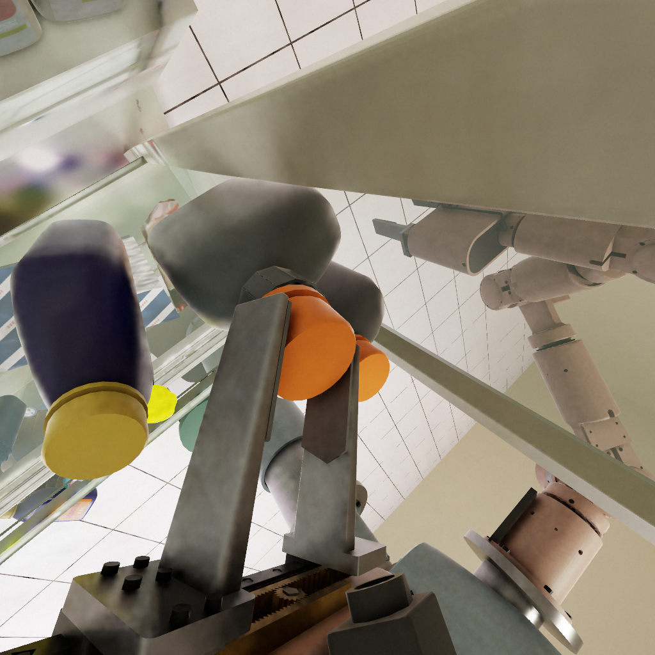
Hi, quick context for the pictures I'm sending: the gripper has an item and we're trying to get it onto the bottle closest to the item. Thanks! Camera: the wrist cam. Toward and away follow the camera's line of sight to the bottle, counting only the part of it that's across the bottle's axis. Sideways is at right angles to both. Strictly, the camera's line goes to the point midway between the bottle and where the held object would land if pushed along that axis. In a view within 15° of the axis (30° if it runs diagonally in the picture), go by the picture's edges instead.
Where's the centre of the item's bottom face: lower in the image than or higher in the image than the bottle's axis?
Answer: Lower

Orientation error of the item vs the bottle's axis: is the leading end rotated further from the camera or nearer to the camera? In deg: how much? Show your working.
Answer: Leading end at (286, 328)
20 mm back along its center line: (307, 352)
If it were straight, that would be at (307, 346)
The difference has a component of 3.7 px further from the camera
At about 1.73 px/mm, that's 3.7 / 1.73 = 2.1 mm
Its back end leans asin(2.1 / 20) = 6° that way, so its leading end points nearer to the camera
Final answer: 6° nearer

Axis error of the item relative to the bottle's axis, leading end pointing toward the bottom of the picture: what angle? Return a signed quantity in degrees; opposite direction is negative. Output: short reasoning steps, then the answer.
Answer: Leading end at (286, 328)
20 mm back along its center line: (307, 352)
If it were straight, that would be at (307, 346)
The difference has a component of 4.6 px toward the bottom of the picture
At about 2.34 px/mm, that's 4.6 / 2.34 = 2.0 mm
Its back end leans asin(2.0 / 20) = 6° that way, so its leading end points toward the top of the picture
Final answer: -6

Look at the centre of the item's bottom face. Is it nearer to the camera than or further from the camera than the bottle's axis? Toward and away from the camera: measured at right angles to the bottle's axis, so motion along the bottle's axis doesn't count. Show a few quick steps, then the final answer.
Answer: Leading end at (286, 328), bottle at (293, 318)
Gap along the axis ≈ 5.2 mm
Pushed straight on, it lands at (282, 323)
Its miss has a component of 5.0 px nearer to the camera
Scale that way ≈ 1.66 px/mm
Offset = 5.0 / 1.66 = 3.0 mm
Final answer: Nearer
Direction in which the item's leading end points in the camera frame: [-0.53, -0.52, 0.67]
